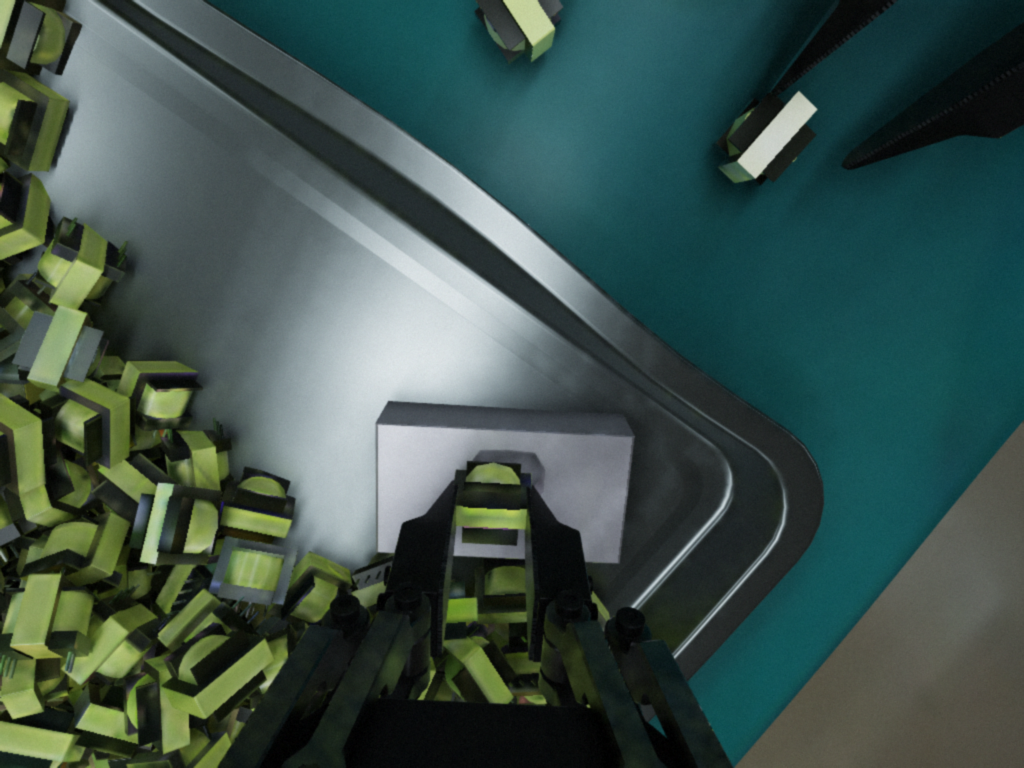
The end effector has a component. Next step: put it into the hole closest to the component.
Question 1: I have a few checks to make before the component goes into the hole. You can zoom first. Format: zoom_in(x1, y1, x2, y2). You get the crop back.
zoom_in(380, 370, 590, 580)
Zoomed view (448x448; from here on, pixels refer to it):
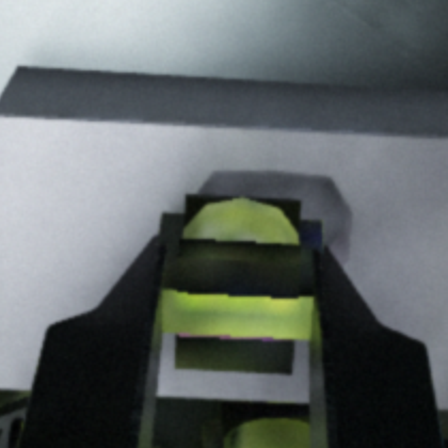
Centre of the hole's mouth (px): x=268, y=232
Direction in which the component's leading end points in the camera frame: [0.01, -0.45, 0.89]
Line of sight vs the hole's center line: 25°
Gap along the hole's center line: 3 mm
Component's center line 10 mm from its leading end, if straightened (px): x=239, y=266
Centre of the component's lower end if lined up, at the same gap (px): x=268, y=240
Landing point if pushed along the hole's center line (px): x=241, y=228
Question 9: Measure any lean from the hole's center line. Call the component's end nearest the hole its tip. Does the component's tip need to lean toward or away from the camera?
It needs to lean away from the camera.
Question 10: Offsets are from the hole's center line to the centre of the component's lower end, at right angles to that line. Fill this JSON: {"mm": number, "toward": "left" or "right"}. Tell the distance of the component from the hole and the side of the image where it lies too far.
{"mm": 4, "toward": "left"}
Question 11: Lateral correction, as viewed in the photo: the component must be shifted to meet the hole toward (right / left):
Right
